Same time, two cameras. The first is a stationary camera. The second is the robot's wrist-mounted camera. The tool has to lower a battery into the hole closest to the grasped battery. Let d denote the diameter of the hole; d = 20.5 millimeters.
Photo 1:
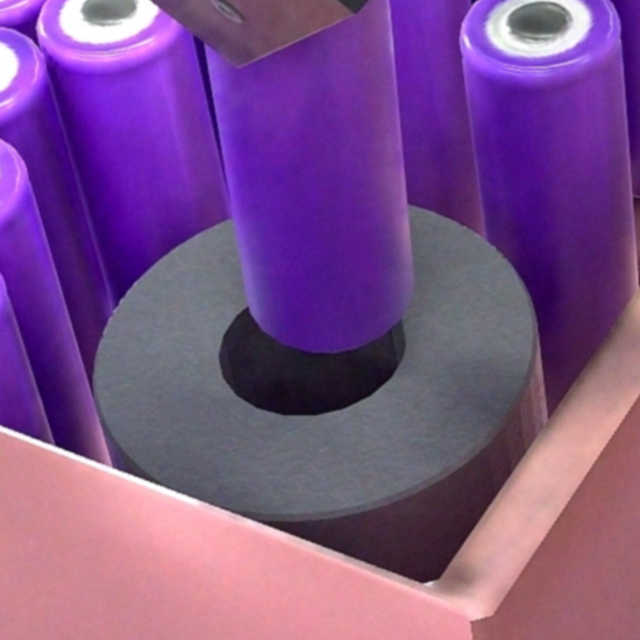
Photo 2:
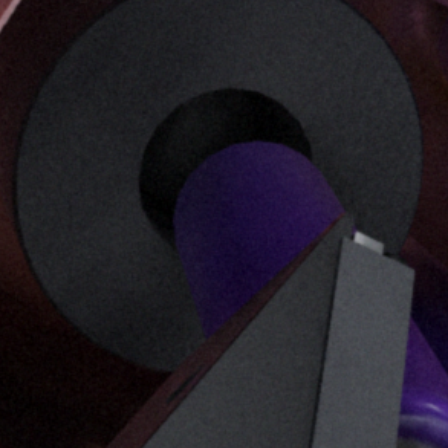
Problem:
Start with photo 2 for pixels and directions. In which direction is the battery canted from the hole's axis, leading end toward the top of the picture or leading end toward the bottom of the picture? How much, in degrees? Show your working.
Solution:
Leading end at (252, 215)
10 mm back along its center line: (267, 247)
If it were straight, that would be at (276, 242)
The difference has a component of 3.9 px toward the bottom of the picture
At about 9.02 px/mm, that's 3.9 / 9.02 = 0.4 mm
Its rear end leans asin(0.4 / 10) = 2° that way, so its leading end points toward the top of the picture
Answer: Up, 2°
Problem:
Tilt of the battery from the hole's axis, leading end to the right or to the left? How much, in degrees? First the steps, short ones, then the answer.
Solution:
Leading end at (252, 215)
10 mm back along its center line: (267, 247)
If it were straight, that would be at (276, 242)
The difference has a component of 9.1 px to the left
At about 9.12 px/mm, that's 9.1 / 9.12 = 1.0 mm
Its rear end leans asin(1.0 / 10) = 6° that way, so its leading end points to the right
Answer: Right, 6°
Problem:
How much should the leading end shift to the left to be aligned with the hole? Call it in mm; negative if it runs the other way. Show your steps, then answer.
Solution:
Leading end at (252, 215), hole at (227, 175)
Gap along the axis ≈ 6.3 mm
Pushed straight in, it lands at (238, 199)
Its miss has a component of 10.8 px to the right
Scale that way ≈ 8.45 px/mm
Offset = 10.8 / 8.45 = 1.3 mm
Answer: 1.3
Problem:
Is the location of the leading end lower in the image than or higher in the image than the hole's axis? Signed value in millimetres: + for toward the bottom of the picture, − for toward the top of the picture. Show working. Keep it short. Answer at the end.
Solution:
Leading end at (252, 215), hole at (227, 175)
Gap along the axis ≈ 6.3 mm
Pushed straight in, it lands at (238, 199)
Its miss has a component of 24.8 px toward the bottom of the picture
Scale that way ≈ 8.35 px/mm
Offset = 24.8 / 8.35 = 3.0 mm
Answer: 3.0
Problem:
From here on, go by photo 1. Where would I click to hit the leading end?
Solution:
(330, 293)
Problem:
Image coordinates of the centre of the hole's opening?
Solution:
(312, 346)
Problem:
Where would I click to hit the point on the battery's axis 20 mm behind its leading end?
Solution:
(314, 166)
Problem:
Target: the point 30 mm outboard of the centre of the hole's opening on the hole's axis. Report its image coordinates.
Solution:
(271, 139)
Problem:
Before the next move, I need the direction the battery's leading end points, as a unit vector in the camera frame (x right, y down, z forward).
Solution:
[0.11, 0.63, 0.77]
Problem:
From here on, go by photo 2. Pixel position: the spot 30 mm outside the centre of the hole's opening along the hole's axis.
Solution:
(301, 258)
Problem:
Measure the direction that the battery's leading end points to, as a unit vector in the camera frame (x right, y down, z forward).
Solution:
[-0.22, -0.20, 0.96]
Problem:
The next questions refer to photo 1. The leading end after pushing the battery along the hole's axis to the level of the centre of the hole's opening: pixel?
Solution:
(338, 334)
